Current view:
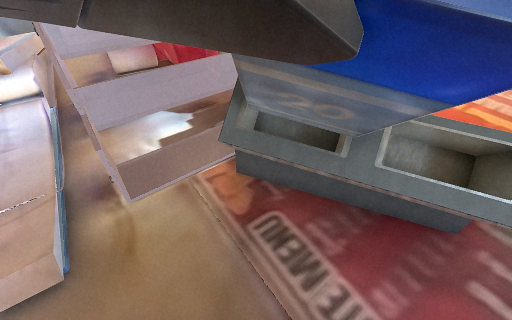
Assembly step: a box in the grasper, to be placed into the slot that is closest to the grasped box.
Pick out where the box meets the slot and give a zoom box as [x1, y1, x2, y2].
[210, 0, 440, 230]
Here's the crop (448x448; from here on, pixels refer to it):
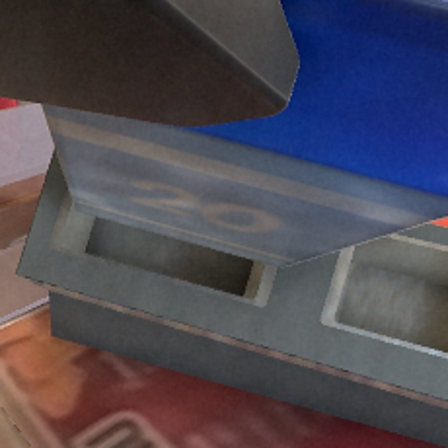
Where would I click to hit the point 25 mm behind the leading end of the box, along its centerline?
(212, 161)
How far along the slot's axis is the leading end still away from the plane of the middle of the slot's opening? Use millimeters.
Hard to tell when looking along the axis: roughly 5 to 19 mm. A look from the side would help.
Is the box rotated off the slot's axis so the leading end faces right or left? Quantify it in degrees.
8° left
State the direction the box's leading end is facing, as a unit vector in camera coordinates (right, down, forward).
[0.05, 0.02, 1.00]
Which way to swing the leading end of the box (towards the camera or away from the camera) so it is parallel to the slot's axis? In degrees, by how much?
4° towards
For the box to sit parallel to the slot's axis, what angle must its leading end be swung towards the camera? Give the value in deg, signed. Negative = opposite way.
4
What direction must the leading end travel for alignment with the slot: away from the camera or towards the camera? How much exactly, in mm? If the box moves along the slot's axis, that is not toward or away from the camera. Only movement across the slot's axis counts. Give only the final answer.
5.2 mm towards
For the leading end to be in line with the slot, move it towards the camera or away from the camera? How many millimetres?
5.2 mm towards
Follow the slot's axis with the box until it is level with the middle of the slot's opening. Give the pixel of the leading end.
(188, 211)
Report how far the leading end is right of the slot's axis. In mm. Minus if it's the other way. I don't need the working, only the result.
6.5
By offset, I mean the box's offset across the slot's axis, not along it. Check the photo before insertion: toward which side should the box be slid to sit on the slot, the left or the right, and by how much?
The left, 6.5 mm
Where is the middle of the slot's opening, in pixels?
(165, 230)
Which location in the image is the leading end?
(190, 196)
